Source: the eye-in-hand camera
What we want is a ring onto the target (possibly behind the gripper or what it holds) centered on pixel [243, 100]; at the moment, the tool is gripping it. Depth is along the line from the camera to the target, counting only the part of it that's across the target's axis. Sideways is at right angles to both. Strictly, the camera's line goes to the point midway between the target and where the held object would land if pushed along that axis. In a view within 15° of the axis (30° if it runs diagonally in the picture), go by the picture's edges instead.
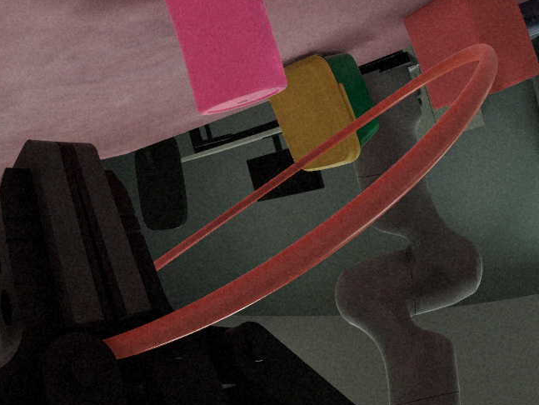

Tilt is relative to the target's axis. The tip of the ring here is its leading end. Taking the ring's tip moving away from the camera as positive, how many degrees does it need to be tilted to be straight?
-2°
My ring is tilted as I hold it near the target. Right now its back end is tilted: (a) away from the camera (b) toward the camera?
b
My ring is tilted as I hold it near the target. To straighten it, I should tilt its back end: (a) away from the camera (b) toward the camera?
a
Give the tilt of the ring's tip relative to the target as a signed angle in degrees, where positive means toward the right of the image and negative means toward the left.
-19°
